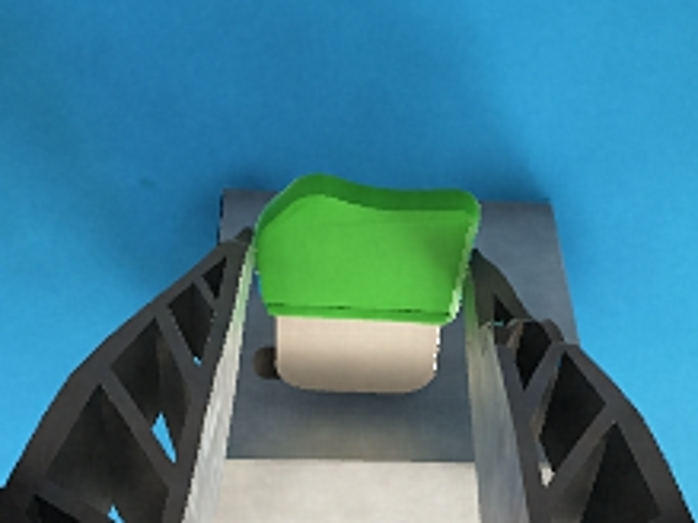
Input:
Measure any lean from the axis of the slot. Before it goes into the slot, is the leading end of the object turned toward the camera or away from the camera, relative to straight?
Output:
away

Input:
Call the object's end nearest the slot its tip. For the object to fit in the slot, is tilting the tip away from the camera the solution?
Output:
No

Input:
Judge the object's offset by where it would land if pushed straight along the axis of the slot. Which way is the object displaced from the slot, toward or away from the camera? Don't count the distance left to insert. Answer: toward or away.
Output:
toward

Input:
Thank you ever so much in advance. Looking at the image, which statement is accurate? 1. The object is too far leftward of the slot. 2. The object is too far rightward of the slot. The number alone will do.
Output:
2
